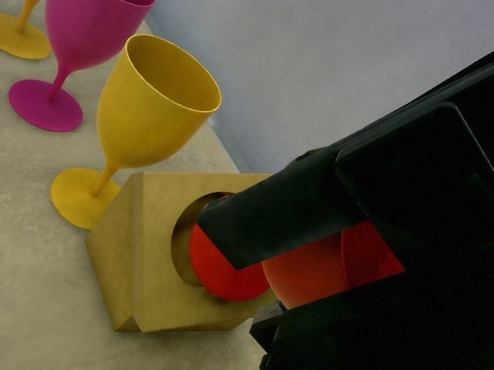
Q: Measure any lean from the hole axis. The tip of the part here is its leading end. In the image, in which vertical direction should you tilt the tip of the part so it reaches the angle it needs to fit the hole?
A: Up

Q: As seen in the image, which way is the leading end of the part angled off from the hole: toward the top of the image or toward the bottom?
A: bottom

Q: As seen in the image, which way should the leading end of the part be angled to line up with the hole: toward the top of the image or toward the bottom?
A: top

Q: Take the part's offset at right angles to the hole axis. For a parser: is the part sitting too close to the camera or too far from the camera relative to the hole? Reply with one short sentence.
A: It is too far from the camera.

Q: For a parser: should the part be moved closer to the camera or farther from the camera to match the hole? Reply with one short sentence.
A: It should be moved closer to the camera.

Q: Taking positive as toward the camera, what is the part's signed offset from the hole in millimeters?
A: -7.9 mm
